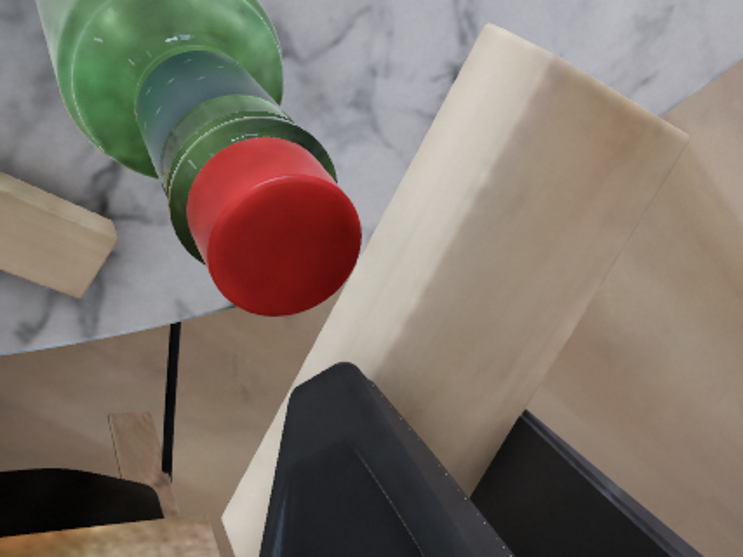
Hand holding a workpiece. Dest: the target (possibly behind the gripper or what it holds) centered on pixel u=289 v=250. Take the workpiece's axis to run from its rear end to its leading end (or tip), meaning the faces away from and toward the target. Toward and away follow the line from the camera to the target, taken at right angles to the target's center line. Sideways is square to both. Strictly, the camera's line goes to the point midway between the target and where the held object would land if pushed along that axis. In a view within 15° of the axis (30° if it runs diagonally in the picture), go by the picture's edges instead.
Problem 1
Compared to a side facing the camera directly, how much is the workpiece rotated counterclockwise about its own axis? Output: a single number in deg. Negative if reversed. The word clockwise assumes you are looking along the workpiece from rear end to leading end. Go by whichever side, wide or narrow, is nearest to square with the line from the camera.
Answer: 26
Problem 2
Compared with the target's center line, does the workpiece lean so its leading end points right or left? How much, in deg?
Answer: left, 1°
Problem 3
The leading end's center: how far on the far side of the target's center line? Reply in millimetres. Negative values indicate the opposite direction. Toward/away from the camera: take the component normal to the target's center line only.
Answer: 9.6
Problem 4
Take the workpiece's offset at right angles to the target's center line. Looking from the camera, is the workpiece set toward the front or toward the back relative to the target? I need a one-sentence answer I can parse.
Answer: It is set toward the back.
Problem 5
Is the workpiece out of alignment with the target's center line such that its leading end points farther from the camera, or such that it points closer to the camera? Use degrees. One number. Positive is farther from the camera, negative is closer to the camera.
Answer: 0
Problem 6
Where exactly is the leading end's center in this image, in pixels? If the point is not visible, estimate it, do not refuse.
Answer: [417, 312]
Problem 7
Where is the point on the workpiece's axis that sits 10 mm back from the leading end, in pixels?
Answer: [450, 350]
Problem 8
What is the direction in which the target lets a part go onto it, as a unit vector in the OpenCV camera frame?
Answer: [-0.41, -0.47, 0.78]
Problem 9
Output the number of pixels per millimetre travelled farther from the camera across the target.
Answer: 6.0
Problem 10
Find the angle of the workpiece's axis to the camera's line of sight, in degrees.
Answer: 40°
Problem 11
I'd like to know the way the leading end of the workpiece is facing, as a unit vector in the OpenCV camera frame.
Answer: [-0.43, -0.46, 0.78]
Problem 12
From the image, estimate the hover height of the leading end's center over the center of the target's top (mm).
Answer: 16.2 mm
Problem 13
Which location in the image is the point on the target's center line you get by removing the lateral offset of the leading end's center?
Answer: [325, 307]
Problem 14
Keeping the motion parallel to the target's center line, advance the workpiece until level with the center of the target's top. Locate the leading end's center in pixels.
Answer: [374, 258]
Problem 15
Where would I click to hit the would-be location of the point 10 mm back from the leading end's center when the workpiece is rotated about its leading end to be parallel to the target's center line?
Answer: [449, 352]
